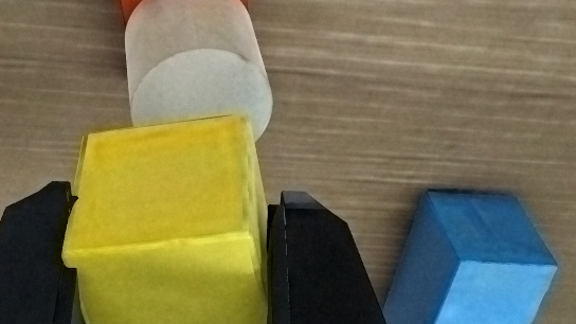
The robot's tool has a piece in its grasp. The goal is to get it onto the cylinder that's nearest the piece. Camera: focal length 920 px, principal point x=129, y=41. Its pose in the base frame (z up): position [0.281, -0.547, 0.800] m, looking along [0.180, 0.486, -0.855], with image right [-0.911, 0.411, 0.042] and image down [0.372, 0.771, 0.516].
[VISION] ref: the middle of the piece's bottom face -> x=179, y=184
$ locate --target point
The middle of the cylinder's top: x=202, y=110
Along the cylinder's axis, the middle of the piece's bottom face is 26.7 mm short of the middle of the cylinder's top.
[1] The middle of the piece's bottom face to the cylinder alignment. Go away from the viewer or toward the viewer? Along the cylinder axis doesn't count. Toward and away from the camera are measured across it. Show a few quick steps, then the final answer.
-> Leading end at x=179, y=184, cylinder at x=202, y=110
Gap along the axis ≈ 26.7 mm
Pushed straight on, it lands at x=168, y=99
Its miss has a component of 15.6 px toward the viewer
Scale that way ≈ 3.95 px/mm
Offset = 15.6 / 3.95 = 3.9 mm
So: away
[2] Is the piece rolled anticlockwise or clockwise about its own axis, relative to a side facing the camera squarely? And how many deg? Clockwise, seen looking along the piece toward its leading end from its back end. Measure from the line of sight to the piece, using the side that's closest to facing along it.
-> anticlockwise, 13°
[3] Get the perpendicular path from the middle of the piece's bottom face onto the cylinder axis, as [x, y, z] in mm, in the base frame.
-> [-5.4, 5.5, 0.0]
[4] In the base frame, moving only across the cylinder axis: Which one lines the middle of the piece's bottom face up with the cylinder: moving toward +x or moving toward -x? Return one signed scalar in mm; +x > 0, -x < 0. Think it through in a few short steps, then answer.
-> Move to the right ≈ 6.6 mm, along [-0.97, 0.26, 0.00]
Move away from the viewer ≈ 3.9 mm, along [0.26, 0.97, 0.00]
x: 6.6 × -0.97 + 3.9 × 0.26 = -5.4 mm
So: -5.4
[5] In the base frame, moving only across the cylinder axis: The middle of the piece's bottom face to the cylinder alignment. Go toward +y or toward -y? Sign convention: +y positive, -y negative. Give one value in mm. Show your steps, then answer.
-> Move to the right ≈ 6.6 mm, along [-0.97, 0.26, 0.00]
Move away from the viewer ≈ 3.9 mm, along [0.26, 0.97, 0.00]
y: 6.6 × 0.26 + 3.9 × 0.97 = 5.5 mm
So: 5.5
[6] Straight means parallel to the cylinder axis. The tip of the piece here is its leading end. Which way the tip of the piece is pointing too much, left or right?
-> It points too much to the right.
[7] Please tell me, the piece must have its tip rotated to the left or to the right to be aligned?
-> To the left.
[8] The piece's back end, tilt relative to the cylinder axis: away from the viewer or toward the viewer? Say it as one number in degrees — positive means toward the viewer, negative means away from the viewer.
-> -1
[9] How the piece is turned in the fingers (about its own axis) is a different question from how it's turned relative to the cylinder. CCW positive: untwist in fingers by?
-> -11°
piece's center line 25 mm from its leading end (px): x=175, y=290
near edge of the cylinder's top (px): x=193, y=49
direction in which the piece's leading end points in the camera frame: [0.08, -0.54, 0.84]
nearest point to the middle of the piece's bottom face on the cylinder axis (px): x=218, y=195
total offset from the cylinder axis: 7.7 mm
